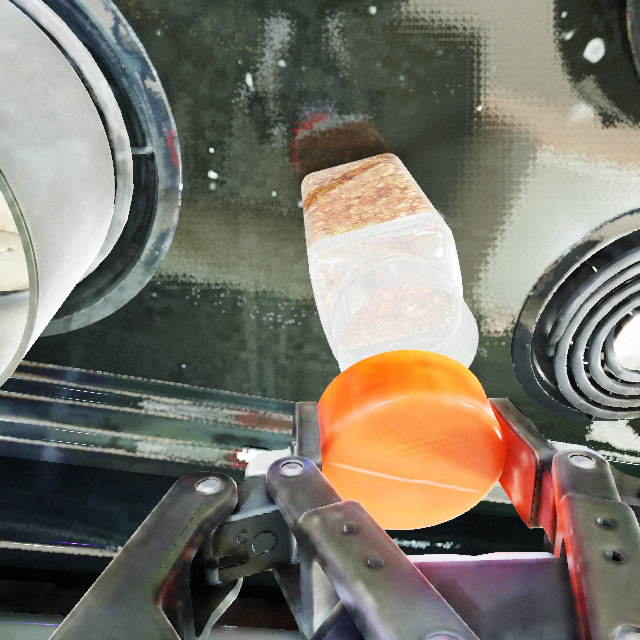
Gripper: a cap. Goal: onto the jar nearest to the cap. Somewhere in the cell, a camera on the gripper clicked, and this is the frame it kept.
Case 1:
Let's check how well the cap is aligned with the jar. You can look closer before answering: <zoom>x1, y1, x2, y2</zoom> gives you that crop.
<zoom>220, 200, 550, 530</zoom>
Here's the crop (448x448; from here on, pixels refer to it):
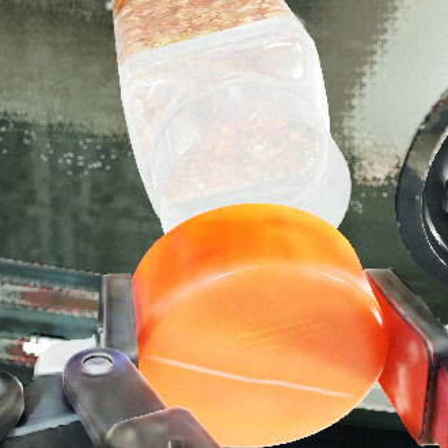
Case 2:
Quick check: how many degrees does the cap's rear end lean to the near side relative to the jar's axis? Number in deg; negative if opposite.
1
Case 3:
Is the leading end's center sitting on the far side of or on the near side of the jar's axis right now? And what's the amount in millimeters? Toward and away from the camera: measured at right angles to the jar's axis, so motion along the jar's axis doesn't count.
far side, 7.5 mm
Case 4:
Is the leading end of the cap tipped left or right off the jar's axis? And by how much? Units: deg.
right, 1 degree
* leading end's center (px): (243, 297)
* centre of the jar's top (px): (255, 203)
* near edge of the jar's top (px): (231, 123)
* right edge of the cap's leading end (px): (359, 265)
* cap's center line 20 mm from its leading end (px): (259, 361)
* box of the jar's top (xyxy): [159, 118, 351, 276]
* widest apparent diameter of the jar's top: 196 px
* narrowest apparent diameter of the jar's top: 154 px
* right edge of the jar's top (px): (350, 174)
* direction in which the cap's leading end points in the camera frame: [-0.04, -0.52, 0.85]
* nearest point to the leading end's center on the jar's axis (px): (276, 262)
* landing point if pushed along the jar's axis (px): (226, 235)
